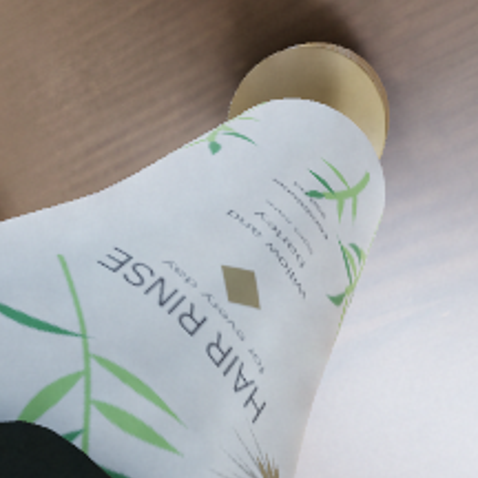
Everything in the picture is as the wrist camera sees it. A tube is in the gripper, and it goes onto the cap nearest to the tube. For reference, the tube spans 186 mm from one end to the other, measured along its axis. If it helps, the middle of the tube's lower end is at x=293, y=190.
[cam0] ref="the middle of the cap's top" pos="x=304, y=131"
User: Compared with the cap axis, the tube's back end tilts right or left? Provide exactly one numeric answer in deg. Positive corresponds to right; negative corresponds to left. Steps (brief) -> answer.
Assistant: Leading end at x=293, y=190
50 mm back along its center line: x=241, y=256
If it were straight, that would be at x=257, y=239
The difference has a component of 15.7 px left
At about 4.49 px/mm, that's 15.7 / 4.49 = 3.5 mm
Its back end leans asin(3.5 / 50) = 4° that way, so its leading end points right
Answer: -4
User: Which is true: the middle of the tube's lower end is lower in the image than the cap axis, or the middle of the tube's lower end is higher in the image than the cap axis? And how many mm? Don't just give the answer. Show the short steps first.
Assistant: Leading end at x=293, y=190, cap at x=304, y=131
Gap along the axis ≈ 33.5 mm
Pushed straight on, it lands at x=310, y=167
Its miss has a component of 35.3 px down in the image
Scale that way ≈ 3.41 px/mm
Offset = 35.3 / 3.41 = 10.4 mm
Answer: 10.4 mm lower
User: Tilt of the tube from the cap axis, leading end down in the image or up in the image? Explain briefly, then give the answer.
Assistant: Leading end at x=293, y=190
50 mm back along its center line: x=241, y=256
If it were straight, that would be at x=257, y=239
The difference has a component of 18.5 px down in the image
At about 4.41 px/mm, that's 18.5 / 4.41 = 4.2 mm
Its back end leans asin(4.2 / 50) = 5° that way, so its leading end points up in the image
Answer: up
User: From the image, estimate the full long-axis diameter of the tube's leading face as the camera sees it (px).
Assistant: 182
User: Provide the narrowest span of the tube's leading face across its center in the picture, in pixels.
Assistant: 173
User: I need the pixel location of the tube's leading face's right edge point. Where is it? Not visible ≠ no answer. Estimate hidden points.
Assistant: x=386, y=198
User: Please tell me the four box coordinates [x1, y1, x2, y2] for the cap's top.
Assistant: [226, 45, 385, 210]
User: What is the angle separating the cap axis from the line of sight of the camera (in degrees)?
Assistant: 12
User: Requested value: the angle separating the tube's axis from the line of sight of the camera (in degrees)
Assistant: 21
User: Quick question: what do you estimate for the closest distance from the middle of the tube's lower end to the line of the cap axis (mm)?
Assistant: 10.7
